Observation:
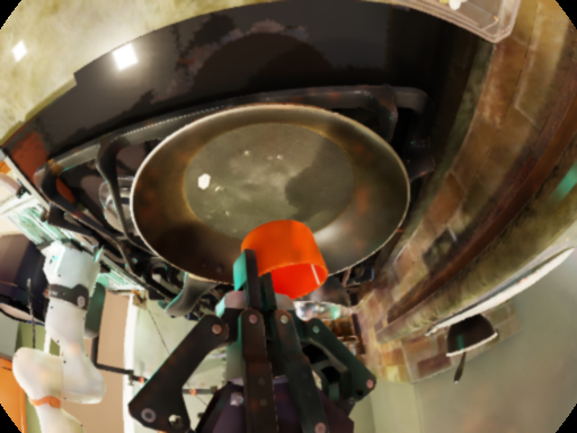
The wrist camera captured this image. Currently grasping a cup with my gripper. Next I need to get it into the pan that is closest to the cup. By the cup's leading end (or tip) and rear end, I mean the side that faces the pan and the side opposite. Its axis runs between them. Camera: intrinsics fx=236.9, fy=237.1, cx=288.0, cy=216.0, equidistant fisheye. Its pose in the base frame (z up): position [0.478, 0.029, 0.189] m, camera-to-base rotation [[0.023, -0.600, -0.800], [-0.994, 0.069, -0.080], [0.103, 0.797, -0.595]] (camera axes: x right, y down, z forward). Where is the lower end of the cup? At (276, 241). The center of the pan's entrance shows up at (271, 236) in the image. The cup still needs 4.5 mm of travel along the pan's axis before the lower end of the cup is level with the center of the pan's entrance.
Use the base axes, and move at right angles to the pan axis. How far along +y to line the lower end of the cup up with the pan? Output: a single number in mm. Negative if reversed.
3.1
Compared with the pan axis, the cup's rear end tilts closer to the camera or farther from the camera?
closer
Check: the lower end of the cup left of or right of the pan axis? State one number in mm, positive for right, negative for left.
3.1
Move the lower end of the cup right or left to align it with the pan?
left
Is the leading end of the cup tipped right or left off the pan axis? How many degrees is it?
left, 7.8°
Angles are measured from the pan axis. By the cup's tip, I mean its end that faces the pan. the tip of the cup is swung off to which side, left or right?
left
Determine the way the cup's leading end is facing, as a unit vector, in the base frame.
[-0.10, 0.13, -0.99]
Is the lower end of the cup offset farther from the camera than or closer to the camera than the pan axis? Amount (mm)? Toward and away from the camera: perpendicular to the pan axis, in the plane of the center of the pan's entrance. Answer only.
closer, 0.4 mm
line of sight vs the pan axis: 58.0°
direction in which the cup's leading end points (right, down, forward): [-0.24, -0.72, 0.65]
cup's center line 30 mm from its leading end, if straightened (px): (279, 281)
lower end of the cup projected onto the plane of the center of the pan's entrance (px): (275, 236)
